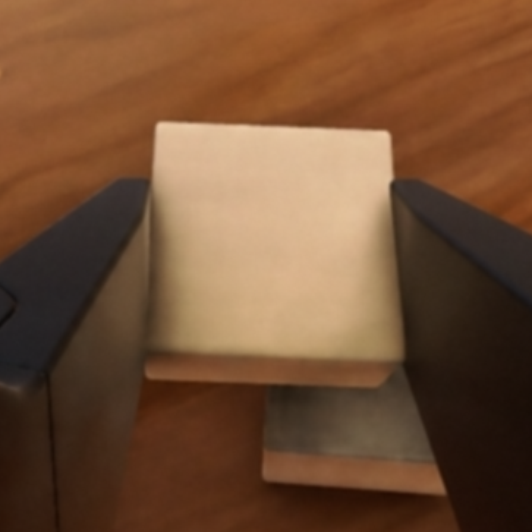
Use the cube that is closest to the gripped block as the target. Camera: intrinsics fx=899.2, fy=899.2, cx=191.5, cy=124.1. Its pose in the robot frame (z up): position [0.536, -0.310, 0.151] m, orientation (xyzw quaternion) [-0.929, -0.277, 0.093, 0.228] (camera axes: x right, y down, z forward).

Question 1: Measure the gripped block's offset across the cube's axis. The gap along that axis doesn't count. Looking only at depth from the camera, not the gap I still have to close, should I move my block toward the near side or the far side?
Toward the near side.
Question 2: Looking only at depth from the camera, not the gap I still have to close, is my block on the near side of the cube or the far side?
It's on the far side.
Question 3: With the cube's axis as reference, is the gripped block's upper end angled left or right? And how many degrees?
4 degrees right
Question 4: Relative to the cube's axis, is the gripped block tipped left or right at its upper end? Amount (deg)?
4 degrees right
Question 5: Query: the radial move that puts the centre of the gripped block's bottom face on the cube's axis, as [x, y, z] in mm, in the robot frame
[16.7, 2.0, 0.0]
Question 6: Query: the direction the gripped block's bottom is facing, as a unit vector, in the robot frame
[-0.06, 0.00, -1.00]
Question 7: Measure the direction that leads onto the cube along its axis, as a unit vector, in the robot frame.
[0.00, 0.00, -1.00]
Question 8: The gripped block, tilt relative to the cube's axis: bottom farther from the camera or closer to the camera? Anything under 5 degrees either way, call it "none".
none
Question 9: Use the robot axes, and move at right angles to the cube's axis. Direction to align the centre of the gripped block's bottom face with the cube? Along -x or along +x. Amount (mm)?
17 mm +x
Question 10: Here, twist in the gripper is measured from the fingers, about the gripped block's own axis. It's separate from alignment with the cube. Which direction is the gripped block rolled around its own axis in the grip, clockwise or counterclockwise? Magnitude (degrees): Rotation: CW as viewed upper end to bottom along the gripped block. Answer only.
2 degrees clockwise
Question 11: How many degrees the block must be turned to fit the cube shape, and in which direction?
3° clockwise
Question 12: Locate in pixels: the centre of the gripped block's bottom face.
[262, 274]
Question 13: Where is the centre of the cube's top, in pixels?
[375, 346]
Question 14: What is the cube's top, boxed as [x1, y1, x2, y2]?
[261, 236, 492, 472]
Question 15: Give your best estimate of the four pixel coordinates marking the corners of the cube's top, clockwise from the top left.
[274, 236], [479, 250], [492, 472], [261, 450]
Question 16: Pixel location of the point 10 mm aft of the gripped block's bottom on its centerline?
[269, 249]
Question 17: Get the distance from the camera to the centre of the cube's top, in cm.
12.6 cm
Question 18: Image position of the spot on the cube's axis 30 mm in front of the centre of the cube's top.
[413, 271]
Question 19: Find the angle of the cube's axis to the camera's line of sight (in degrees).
17
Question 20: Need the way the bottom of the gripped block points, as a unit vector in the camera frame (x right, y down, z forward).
[-0.01, 0.45, 0.89]
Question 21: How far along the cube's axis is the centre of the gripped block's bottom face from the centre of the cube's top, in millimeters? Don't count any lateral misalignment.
8 mm
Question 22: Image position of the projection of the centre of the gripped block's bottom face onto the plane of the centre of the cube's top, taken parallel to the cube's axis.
[261, 292]
